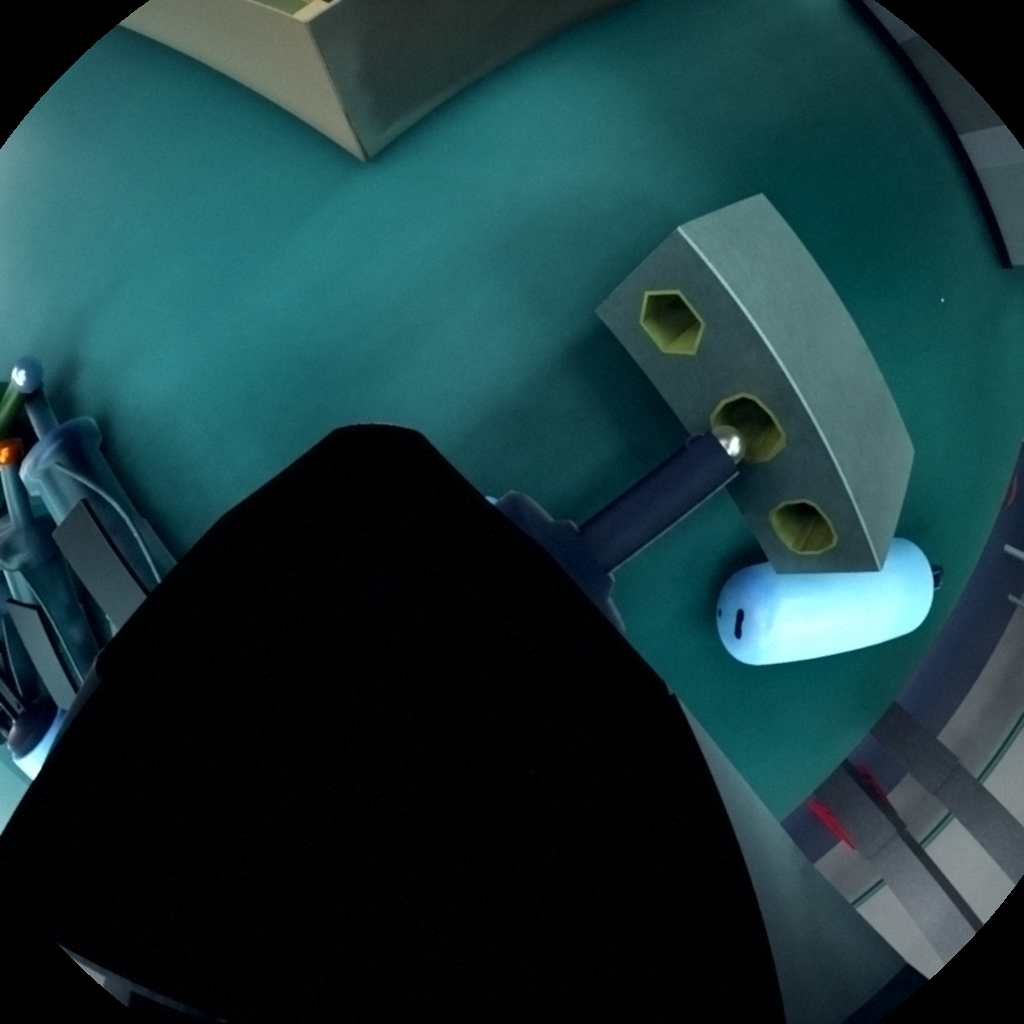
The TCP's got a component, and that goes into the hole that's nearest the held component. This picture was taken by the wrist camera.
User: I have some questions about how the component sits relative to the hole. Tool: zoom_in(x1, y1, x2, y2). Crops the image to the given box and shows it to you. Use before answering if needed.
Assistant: zoom_in(630, 310, 860, 540)
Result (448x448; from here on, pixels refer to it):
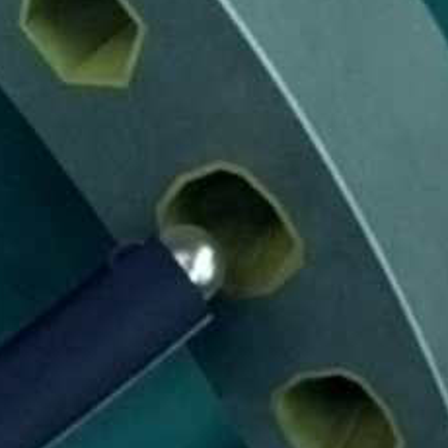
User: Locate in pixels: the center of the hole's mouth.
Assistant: [227, 234]
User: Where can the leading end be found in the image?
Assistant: [215, 241]
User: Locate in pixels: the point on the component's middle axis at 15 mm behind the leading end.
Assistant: [96, 338]
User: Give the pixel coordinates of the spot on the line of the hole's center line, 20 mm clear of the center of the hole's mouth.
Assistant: [126, 365]
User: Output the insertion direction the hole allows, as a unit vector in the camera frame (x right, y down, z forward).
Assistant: [0.71, -0.64, 0.31]
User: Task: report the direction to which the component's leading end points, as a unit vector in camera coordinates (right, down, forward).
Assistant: [0.77, -0.61, -0.20]
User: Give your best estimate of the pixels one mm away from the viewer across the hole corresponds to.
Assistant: 7.5
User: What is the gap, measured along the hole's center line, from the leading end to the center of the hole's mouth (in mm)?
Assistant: 2.1
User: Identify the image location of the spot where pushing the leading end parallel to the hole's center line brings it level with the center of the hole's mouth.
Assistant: [224, 229]
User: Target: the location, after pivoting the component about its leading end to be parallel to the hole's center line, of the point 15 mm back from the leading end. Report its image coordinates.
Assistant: [140, 338]
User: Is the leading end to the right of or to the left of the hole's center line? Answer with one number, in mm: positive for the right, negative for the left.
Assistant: -0.5
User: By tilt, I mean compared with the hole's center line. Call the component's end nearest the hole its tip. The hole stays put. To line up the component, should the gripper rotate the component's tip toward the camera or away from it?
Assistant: Rotate the tip 27.0° away from the camera.
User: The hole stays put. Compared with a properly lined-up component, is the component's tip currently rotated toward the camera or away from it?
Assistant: The tip is rotated 27.0° toward the camera.
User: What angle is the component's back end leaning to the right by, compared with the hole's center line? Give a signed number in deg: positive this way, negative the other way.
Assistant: -12.2
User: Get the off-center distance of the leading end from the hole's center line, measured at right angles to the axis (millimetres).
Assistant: 0.5
